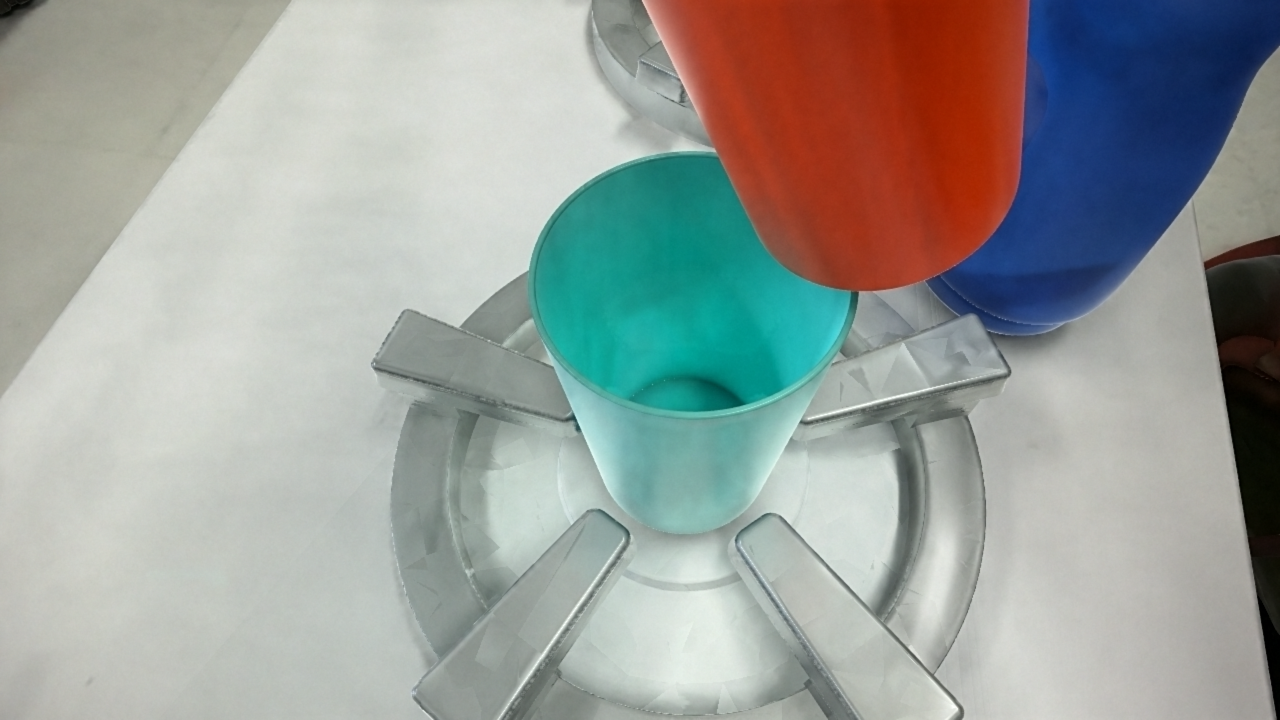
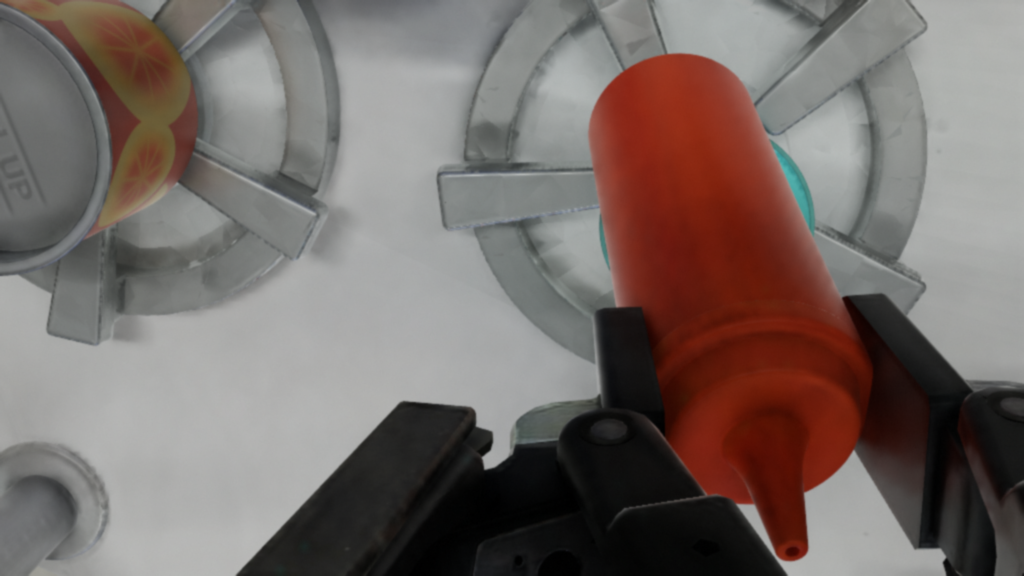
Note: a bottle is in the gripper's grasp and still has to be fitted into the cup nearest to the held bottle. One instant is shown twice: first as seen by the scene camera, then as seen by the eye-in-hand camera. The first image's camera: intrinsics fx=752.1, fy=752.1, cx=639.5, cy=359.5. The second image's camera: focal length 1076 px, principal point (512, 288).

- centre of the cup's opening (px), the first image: (691, 269)
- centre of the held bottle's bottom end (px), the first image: (876, 178)
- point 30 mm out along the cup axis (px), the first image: (698, 105)
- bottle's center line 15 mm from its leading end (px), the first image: (861, 102)
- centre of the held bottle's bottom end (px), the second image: (671, 129)
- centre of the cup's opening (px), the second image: (705, 227)
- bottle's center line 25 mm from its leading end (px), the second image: (690, 192)
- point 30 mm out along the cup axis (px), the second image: (716, 263)
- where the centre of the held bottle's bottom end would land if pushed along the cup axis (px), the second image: (669, 121)
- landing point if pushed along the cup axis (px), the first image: (857, 234)
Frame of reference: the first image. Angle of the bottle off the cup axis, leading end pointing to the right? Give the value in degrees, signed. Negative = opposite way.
19
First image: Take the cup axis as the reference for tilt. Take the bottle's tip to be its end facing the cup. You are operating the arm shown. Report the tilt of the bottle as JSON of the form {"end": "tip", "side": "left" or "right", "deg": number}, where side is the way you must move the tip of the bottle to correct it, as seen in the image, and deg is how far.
{"end": "tip", "side": "left", "deg": 19}
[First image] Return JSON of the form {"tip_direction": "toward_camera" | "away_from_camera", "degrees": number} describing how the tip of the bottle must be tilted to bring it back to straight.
{"tip_direction": "toward_camera", "degrees": 10}
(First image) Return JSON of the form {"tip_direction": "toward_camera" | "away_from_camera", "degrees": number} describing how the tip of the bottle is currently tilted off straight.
{"tip_direction": "away_from_camera", "degrees": 10}
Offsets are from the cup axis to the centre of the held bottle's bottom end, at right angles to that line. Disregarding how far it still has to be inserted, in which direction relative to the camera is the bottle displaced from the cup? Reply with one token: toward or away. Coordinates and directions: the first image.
away
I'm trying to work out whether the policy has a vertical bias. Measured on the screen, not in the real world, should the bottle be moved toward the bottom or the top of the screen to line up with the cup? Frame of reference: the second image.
Bottom
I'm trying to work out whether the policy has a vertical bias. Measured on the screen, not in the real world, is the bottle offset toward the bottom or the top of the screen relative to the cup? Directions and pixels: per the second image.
Top
